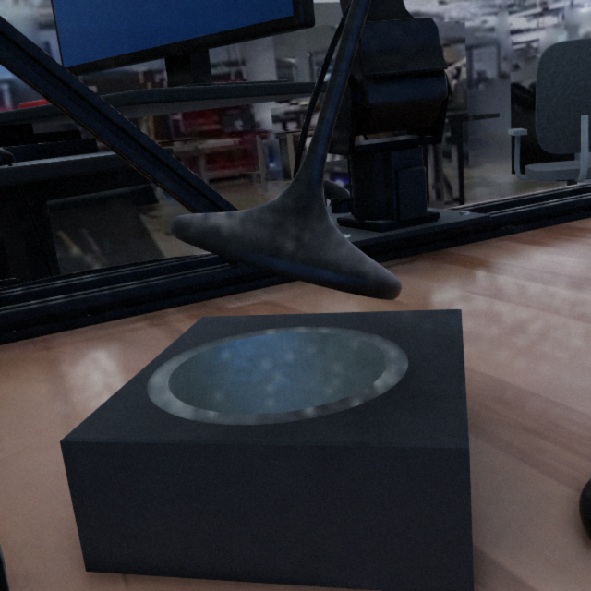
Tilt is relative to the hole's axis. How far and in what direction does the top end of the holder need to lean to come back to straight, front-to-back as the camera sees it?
7° toward the camera
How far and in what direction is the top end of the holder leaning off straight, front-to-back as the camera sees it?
7° away from the camera
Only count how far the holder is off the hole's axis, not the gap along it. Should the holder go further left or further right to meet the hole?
left
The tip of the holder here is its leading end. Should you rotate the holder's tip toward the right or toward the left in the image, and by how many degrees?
Toward the right, 22°
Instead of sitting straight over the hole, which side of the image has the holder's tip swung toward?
Left
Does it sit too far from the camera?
No.
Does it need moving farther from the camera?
Yes.
